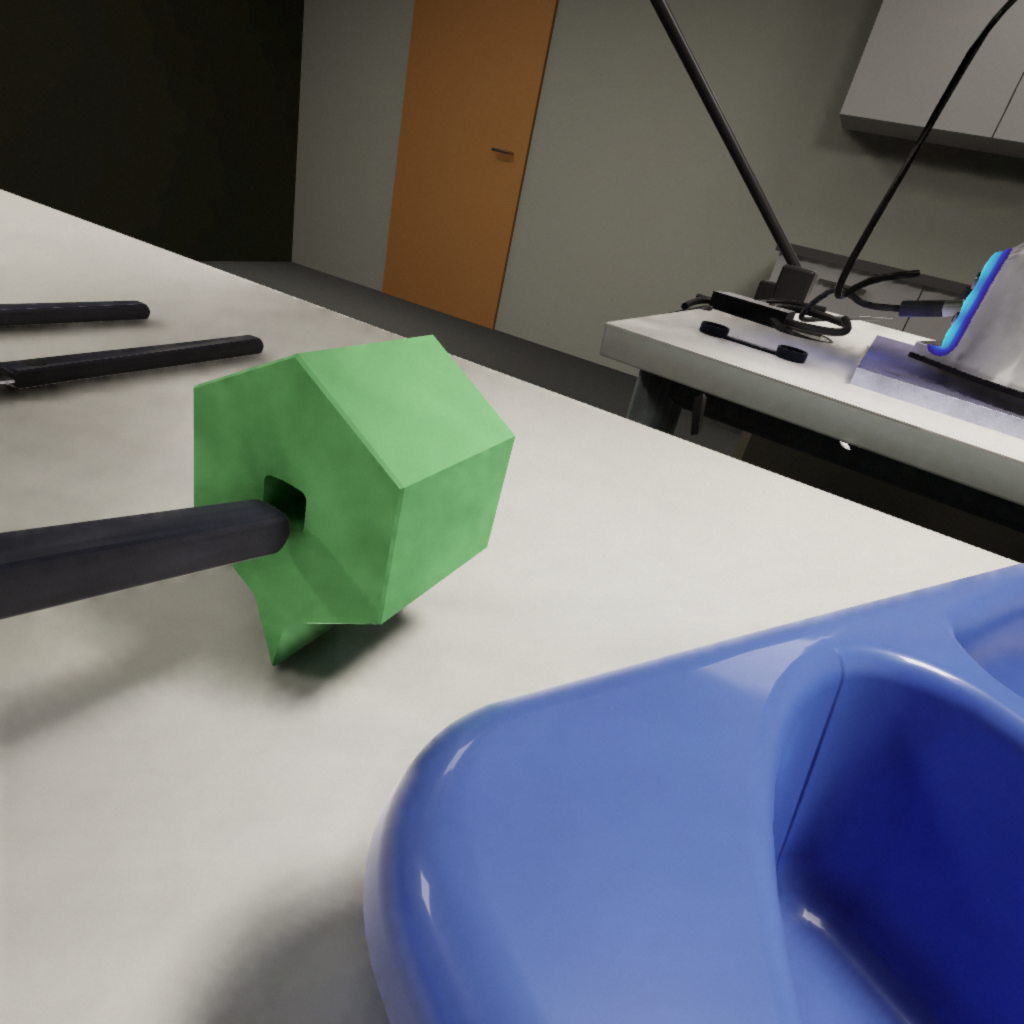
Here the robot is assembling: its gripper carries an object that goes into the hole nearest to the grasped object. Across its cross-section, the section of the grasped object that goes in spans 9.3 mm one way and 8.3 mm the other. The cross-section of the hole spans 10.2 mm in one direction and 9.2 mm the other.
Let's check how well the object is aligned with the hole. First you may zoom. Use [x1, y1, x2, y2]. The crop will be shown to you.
[90, 410, 370, 690]
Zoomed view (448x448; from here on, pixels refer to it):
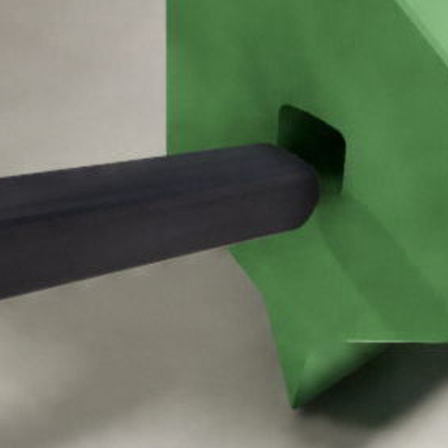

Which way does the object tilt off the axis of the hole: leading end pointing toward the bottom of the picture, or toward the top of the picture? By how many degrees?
down, 9°

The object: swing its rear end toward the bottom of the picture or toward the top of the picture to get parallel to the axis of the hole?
down

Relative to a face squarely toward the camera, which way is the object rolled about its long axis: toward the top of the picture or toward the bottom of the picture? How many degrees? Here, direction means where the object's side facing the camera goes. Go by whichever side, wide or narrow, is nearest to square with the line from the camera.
down, 32°

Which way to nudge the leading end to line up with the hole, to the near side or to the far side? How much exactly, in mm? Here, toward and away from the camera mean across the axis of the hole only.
near side, 2 mm

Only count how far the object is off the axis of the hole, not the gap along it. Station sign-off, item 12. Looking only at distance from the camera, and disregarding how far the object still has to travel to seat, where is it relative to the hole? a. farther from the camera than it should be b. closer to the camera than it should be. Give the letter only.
a

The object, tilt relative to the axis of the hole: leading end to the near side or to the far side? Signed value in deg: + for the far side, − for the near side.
7

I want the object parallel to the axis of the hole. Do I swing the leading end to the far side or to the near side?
near side

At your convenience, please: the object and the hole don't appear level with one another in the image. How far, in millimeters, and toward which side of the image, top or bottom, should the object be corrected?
Toward the top, 3 mm

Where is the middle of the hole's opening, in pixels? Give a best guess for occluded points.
[310, 151]

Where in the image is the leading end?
[296, 182]

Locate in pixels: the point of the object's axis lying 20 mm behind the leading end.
[135, 213]

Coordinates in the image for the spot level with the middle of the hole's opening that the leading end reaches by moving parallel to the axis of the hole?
[308, 177]

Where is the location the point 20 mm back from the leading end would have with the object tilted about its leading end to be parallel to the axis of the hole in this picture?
[135, 251]

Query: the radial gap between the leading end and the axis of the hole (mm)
3 mm
